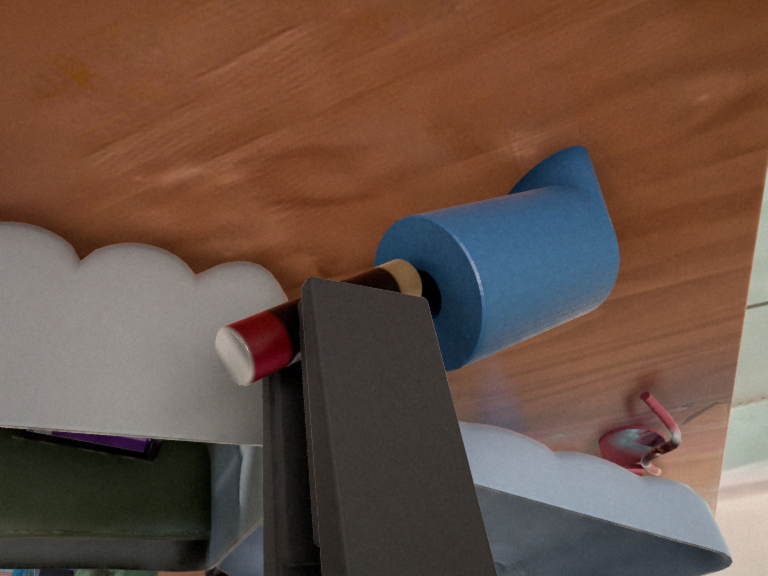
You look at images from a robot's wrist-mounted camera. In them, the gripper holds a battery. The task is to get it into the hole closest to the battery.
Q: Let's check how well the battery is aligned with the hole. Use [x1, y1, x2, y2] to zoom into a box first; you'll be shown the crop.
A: [340, 170, 480, 310]
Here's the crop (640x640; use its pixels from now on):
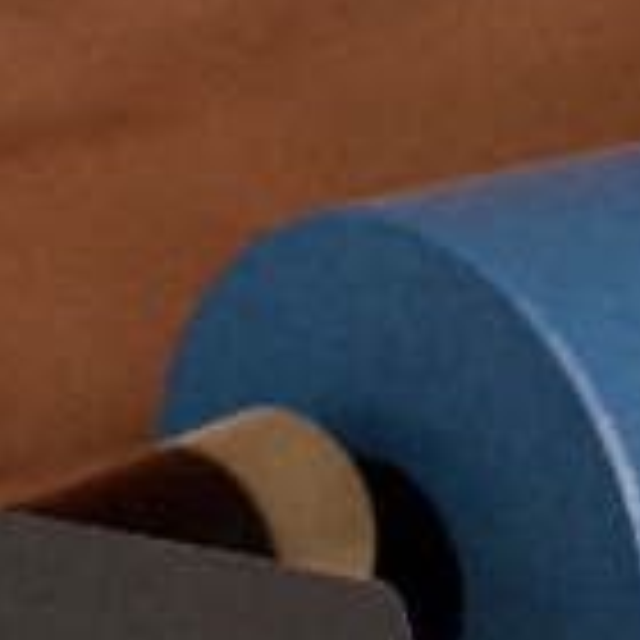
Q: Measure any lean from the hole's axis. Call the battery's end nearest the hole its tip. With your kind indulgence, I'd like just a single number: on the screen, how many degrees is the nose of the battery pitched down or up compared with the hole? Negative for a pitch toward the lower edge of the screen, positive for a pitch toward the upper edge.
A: +5°
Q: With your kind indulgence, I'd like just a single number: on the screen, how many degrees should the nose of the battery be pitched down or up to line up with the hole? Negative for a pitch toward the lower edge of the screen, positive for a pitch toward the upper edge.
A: -5°
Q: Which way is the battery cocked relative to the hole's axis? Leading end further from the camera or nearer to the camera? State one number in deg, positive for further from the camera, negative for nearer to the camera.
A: 6
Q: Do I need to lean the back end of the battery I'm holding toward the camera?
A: No.
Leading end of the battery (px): [314, 505]
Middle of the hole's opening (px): [378, 573]
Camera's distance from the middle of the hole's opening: 13.5 cm
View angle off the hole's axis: 50°
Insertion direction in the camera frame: [0.77, -0.23, 0.60]
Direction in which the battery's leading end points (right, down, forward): [0.67, -0.29, 0.68]
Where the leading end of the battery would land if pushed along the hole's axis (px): [362, 490]
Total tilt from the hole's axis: 8°
